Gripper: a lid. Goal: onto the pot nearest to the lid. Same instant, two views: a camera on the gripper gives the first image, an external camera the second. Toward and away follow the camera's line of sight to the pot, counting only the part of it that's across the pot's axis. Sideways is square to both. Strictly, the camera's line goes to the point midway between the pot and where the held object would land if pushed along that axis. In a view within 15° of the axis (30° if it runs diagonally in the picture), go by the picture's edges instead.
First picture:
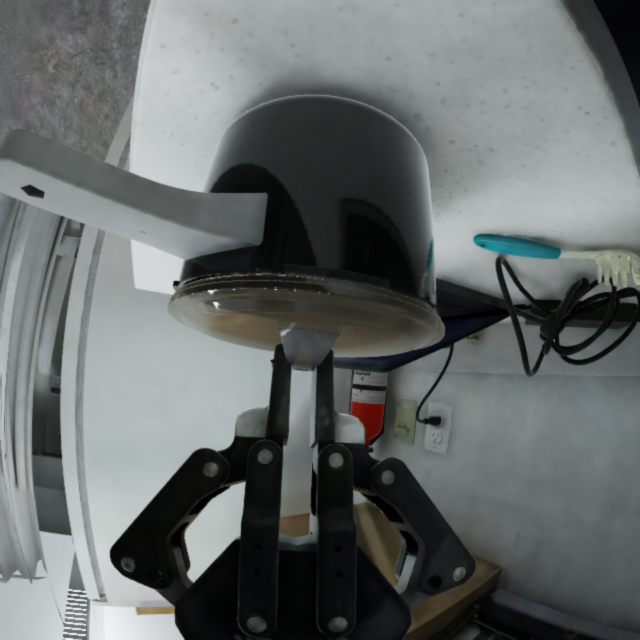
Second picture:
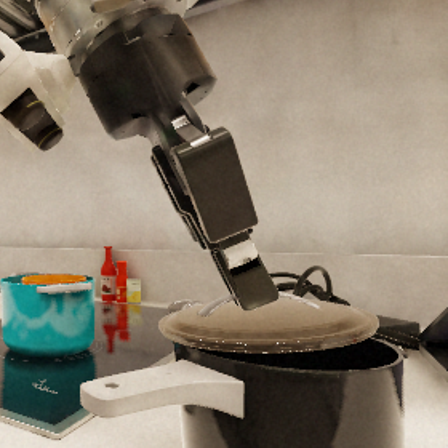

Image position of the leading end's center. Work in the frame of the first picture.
(305, 322)

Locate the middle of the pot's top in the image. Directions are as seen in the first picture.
(306, 308)

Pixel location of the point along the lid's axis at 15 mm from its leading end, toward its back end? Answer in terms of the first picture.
(302, 357)

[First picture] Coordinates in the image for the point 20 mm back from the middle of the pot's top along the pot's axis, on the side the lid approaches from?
(301, 352)

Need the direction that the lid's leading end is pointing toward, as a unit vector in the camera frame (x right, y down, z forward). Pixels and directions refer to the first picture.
[0.08, -0.97, 0.23]

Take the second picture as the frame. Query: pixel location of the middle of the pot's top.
(276, 339)

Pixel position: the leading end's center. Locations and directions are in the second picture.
(259, 326)

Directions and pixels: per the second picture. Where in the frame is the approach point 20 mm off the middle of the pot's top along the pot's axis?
(274, 304)

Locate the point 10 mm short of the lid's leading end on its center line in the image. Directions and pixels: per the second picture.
(256, 309)

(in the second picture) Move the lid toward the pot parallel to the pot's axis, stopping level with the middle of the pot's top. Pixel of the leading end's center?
(259, 339)

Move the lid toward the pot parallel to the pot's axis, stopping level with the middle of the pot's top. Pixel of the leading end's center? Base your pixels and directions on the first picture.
(307, 305)

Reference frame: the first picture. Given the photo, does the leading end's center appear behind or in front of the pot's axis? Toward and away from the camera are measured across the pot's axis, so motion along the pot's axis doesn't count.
In front

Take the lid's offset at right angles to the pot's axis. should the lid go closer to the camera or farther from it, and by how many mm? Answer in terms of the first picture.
farther from the camera, 9 mm

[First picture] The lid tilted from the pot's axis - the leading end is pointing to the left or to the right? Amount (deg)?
0°

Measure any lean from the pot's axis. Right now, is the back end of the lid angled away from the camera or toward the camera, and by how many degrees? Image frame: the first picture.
Toward the camera, 6 degrees

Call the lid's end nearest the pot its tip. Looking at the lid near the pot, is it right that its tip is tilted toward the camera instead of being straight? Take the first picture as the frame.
No
